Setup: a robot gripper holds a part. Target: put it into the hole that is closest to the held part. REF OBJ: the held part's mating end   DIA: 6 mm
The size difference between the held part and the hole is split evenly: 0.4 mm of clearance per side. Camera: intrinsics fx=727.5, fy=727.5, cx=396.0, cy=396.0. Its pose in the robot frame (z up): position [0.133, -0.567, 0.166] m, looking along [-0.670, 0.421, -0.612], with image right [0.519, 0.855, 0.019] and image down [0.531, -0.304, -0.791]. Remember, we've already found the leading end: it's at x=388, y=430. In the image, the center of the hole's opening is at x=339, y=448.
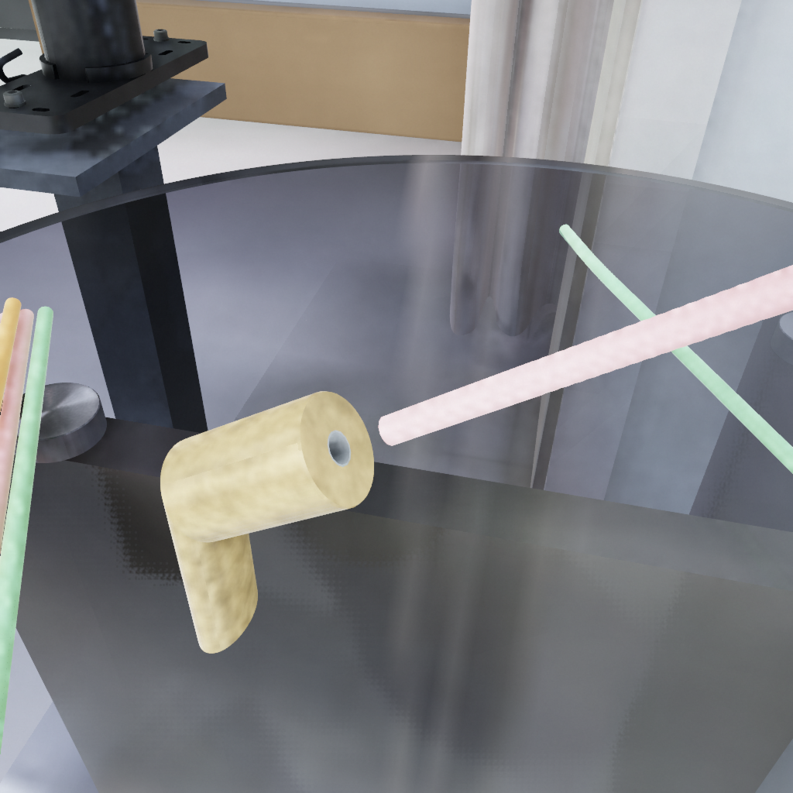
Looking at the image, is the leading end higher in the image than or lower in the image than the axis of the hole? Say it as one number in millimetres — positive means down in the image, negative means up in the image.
-0.6

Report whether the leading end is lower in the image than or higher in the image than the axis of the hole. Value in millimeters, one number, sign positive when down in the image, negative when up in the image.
-0.6

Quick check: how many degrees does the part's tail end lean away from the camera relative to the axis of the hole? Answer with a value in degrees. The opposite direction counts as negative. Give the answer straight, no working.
-3

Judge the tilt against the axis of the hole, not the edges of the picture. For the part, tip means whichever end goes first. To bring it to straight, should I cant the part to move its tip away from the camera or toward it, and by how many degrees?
Tip toward the camera, 3°

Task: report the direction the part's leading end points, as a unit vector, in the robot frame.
[-0.61, -0.54, -0.58]

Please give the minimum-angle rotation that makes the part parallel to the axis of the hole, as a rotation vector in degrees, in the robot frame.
[-3, 2, 1]

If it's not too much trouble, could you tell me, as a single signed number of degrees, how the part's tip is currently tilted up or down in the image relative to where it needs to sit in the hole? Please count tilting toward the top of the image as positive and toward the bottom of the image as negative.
-2°

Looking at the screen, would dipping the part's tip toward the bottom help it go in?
No
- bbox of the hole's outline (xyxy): [328, 432, 349, 464]
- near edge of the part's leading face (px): x=379, y=433
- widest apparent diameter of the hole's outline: 33 px
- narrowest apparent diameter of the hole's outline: 19 px
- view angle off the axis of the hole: 55°
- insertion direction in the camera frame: [-0.83, 0.27, 0.50]
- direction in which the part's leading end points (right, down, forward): [-0.79, 0.30, 0.54]
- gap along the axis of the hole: 12.4 mm
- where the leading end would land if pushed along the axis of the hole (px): x=337, y=446
